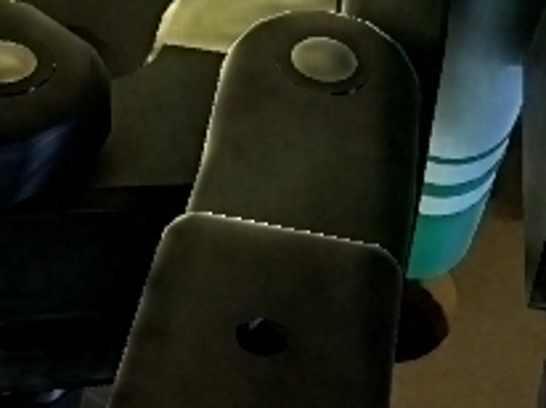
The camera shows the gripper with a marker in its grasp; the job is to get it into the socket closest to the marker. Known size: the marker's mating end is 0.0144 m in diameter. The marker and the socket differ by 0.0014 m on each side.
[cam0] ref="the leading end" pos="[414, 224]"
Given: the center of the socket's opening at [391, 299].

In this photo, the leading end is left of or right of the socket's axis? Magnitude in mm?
0.3 mm right
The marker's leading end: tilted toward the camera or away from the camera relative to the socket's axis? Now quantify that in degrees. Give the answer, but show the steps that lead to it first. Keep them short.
If it were straight, the marker would be seen about 25° from end-on
It's seen about 21° from end-on
Its back end leans 25 - 21 = 4° toward the camera, so its leading end points away from the camera
Answer: 4° away
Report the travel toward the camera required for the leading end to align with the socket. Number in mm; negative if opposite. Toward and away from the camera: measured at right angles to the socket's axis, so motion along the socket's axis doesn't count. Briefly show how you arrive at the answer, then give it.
Leading end at [414, 224], socket at [391, 299]
Gap along the axis ≈ 14.5 mm
Pushed straight in, it lands at [402, 270]
Its miss has a component of 31.5 px away from the camera
Scale that way ≈ 7.06 px/mm
Offset = 31.5 / 7.06 = 4.5 mm
Answer: +4.5
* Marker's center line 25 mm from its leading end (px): [437, 144]
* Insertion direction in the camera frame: [-0.13, 0.46, 0.88]
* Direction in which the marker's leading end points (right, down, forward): [-0.12, 0.39, 0.91]
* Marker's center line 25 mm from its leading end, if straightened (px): [441, 130]
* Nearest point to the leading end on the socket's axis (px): [403, 255]
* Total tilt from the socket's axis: 4°
